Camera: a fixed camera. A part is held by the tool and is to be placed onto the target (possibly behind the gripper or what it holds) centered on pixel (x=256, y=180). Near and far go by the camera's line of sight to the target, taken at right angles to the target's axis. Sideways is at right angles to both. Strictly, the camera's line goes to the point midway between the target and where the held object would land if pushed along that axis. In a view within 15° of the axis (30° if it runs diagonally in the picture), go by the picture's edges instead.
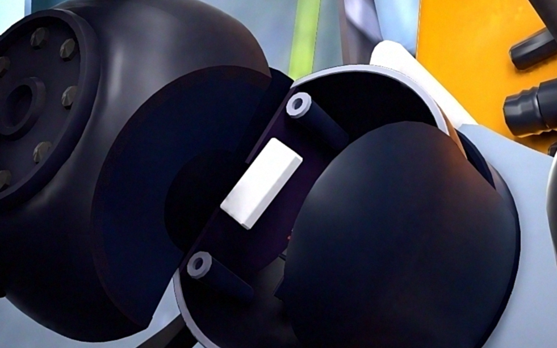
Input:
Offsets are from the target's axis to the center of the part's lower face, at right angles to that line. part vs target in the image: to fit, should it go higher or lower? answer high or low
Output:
high

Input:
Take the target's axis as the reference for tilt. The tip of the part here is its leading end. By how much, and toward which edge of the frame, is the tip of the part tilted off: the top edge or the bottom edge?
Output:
6° toward the top edge

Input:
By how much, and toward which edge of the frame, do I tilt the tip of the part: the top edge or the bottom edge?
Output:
6° toward the bottom edge
